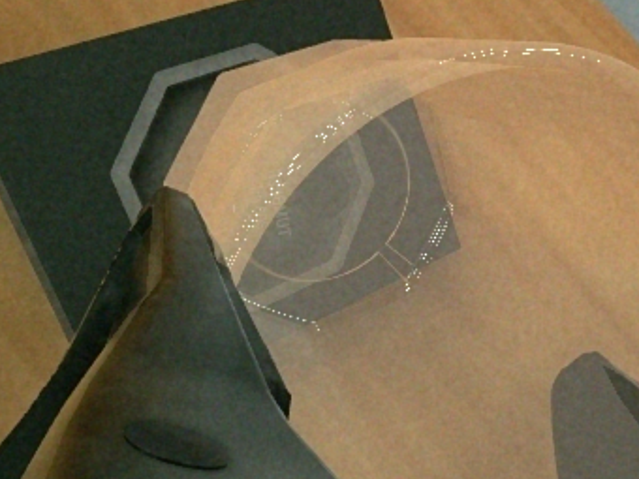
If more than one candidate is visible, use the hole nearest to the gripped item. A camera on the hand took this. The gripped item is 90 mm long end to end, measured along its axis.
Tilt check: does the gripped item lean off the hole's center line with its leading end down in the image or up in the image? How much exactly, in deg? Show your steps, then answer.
Leading end at (317, 189)
50 mm back along its center line: (400, 261)
If it were straight, that would be at (430, 189)
The difference has a component of 71.1 px down in the image
At about 5.62 px/mm, that's 71.1 / 5.62 = 12.7 mm
Its back end leans asin(12.7 / 50) = 15° that way, so its leading end points up in the image
Answer: Up, 15°

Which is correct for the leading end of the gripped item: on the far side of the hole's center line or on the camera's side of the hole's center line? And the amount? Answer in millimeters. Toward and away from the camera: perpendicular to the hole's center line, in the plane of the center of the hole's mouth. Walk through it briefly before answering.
Leading end at (317, 189), hole at (254, 178)
Gap along the axis ≈ 70.7 mm
Pushed straight in, it lands at (223, 189)
Its miss has a component of 30.8 px towards the camera
Scale that way ≈ 3.25 px/mm
Offset = 30.8 / 3.25 = 9.5 mm
Answer: Camera's side, 9.5 mm

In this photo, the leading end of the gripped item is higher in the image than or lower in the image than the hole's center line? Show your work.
Leading end at (317, 189), hole at (254, 178)
Gap along the axis ≈ 70.7 mm
Pushed straight in, it lands at (223, 189)
Its miss has a component of 10.1 px down in the image
Scale that way ≈ 3.3 px/mm
Offset = 10.1 / 3.3 = 3.1 mm
Answer: Lower

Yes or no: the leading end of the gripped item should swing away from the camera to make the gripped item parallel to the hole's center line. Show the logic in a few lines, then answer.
Leading end at (317, 189)
50 mm back along its center line: (400, 261)
If it were straight, that would be at (430, 189)
The difference has a component of 26.4 px towards the camera
At about 4.9 px/mm, that's 26.4 / 4.9 = 5.4 mm
Its back end leans asin(5.4 / 50) = 6° that way, so its leading end points away from the camera
Answer: No

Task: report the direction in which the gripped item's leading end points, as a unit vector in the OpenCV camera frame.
[-0.44, -0.31, 0.84]

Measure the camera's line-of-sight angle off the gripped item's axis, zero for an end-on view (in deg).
22°

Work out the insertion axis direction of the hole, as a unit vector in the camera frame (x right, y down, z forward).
[-0.55, -0.05, 0.83]
